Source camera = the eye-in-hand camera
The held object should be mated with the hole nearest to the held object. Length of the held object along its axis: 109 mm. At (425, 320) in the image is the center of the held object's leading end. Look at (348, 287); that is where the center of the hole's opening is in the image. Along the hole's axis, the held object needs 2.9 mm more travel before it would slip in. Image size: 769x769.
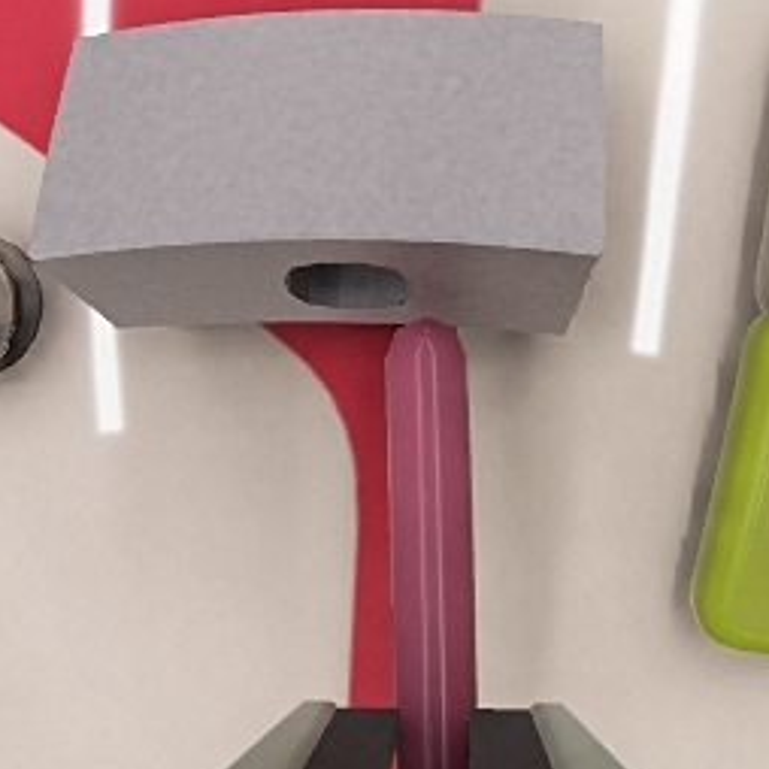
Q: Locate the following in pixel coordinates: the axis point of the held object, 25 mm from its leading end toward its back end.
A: (431, 512)

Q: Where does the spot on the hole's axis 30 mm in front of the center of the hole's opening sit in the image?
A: (330, 522)

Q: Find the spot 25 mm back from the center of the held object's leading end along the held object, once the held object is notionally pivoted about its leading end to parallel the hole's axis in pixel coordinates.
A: (412, 513)

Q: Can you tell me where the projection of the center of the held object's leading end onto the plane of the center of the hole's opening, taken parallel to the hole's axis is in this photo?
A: (426, 300)

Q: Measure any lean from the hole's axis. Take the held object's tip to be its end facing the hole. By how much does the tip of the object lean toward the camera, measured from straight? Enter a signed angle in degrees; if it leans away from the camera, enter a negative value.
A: -2°

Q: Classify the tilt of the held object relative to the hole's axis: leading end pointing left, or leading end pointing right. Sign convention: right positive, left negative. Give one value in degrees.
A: -5

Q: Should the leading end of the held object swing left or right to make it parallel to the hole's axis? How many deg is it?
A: 5° right

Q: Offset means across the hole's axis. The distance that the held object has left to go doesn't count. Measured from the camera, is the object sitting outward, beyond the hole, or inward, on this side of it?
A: Outward
